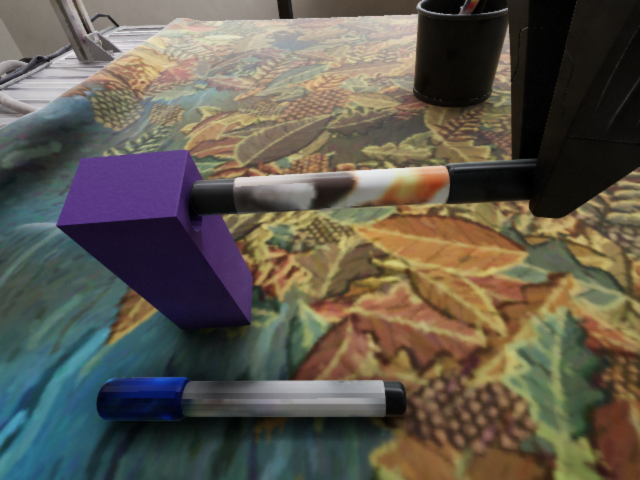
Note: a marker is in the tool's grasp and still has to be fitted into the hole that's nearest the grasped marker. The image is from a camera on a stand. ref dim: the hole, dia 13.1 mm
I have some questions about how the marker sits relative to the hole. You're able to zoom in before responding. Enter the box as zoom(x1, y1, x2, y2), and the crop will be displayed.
zoom(140, 110, 320, 290)
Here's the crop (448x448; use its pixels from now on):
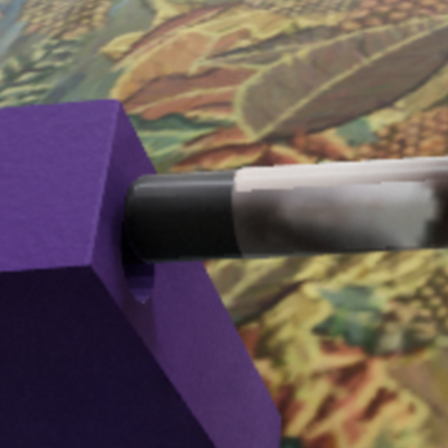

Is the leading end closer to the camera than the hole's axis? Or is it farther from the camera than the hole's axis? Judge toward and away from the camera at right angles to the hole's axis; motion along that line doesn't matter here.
Closer

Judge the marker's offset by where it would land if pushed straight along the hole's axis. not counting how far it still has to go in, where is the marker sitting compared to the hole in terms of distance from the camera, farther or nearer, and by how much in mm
nearer, 3.4 mm

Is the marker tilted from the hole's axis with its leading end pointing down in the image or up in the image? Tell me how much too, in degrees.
Up, 1°

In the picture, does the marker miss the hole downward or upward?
It misses upward in the picture.

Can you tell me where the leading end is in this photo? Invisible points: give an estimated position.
(134, 220)

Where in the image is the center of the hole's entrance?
(138, 255)

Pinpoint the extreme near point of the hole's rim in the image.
(121, 257)

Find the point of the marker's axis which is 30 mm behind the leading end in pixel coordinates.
(353, 208)

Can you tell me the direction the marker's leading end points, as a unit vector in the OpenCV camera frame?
[-1.00, 0.05, 0.03]

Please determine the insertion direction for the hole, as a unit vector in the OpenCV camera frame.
[-1.00, 0.07, 0.04]

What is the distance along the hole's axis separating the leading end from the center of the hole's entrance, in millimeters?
1.3 mm

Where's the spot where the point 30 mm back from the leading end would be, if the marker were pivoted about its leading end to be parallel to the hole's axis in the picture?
(353, 203)

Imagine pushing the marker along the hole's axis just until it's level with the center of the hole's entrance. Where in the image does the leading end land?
(125, 221)
